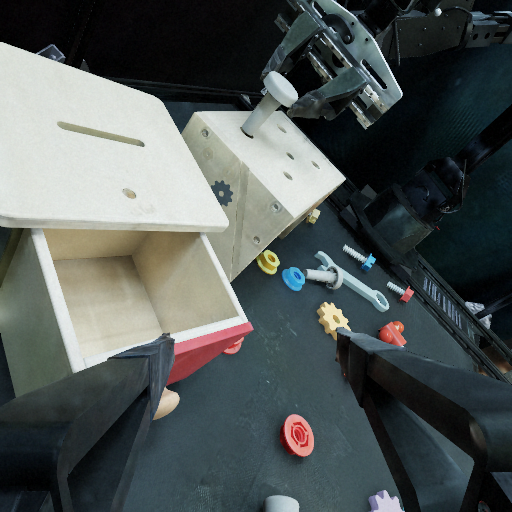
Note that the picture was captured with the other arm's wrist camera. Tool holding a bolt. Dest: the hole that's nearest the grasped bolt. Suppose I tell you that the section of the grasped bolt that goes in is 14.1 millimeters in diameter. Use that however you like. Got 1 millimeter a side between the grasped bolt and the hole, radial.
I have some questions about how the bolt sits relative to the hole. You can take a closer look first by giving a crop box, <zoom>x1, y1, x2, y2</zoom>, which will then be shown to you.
<zoom>210, 70, 310, 170</zoom>
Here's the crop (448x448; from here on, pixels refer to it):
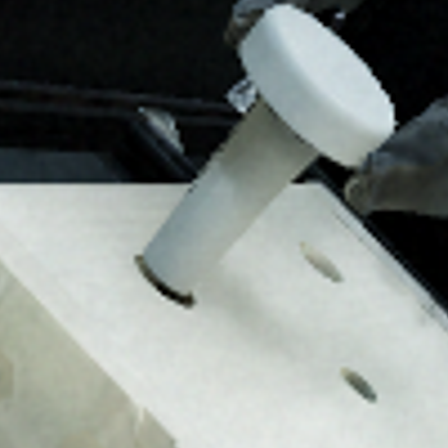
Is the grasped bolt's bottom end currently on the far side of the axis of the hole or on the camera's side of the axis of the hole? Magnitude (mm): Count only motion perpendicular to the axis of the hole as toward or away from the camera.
Hard to tell from this view: somewhere between 4.0 mm to the camera's side and 9.0 mm to the far side. I'd look again from closer, or from another side.
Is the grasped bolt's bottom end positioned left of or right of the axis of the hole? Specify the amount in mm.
Left, 0.9 mm
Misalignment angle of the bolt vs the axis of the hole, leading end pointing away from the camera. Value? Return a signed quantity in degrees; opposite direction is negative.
4.2
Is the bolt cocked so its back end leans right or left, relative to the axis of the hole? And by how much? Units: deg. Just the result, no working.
Right, 2.0 degrees
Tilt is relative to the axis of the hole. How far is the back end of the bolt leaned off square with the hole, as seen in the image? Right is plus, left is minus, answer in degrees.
2.0°
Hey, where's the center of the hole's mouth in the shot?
[165, 280]
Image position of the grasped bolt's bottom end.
[167, 271]
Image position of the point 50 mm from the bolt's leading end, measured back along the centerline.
[317, 88]
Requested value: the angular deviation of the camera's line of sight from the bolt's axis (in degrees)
66.6 degrees
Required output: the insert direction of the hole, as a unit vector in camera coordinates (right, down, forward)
[-0.60, 0.59, 0.54]
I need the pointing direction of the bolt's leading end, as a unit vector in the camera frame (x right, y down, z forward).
[-0.61, 0.52, 0.59]
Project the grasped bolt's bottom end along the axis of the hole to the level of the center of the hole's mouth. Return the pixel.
[160, 280]
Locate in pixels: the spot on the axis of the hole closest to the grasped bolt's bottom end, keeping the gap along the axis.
[172, 271]
